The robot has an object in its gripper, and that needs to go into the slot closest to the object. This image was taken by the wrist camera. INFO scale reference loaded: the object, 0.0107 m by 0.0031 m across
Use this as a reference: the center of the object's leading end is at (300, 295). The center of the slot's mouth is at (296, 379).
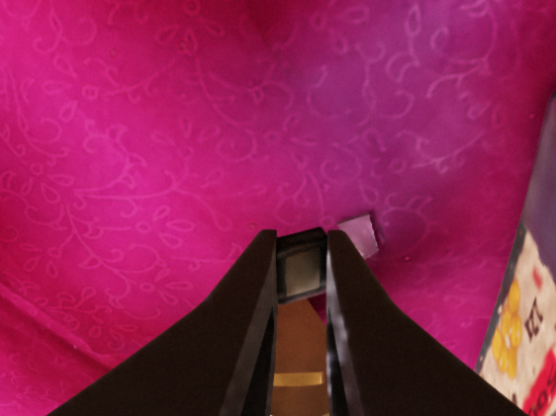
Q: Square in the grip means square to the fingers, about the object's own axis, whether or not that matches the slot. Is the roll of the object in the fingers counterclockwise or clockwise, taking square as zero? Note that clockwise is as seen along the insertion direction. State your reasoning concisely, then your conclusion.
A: Across its leading end, its midline runs from (274, 302) to (324, 288)
Square in the fingers, that would run from (273, 295) to (326, 295)
So it's rolled about 23° counterclockwise
So: Counterclockwise
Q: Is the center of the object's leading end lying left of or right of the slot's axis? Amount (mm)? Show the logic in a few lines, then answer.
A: Leading end at (300, 295), slot at (296, 379)
Gap along the axis ≈ 28.6 mm
Pushed straight in, it lands at (298, 385)
Its miss has a component of 2.1 px right
Scale that way ≈ 4.41 px/mm
Offset = 2.1 / 4.41 = 0.5 mm
So: Right, 0.5 mm
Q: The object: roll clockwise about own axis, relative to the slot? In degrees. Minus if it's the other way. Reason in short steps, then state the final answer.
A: Across its leading end, its midline runs from (274, 302) to (324, 288)
Matched to the slot, that would run from (273, 296) to (326, 294)
So it's rolled about 18° counterclockwise
So: -18
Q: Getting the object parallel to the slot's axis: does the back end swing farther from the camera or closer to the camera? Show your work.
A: If it were straight, the object would be seen about 48° from end-on
It's seen about 44° from end-on
Its back end leans 48 - 44 = 4° closer to the camera, so its leading end points farther from the camera
So: Farther
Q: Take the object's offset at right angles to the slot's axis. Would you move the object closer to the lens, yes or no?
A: No
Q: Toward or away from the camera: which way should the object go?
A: Away from the camera
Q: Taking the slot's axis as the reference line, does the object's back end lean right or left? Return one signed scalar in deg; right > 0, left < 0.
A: -1
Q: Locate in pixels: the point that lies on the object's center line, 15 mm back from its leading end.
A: (299, 240)
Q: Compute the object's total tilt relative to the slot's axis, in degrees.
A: 4°
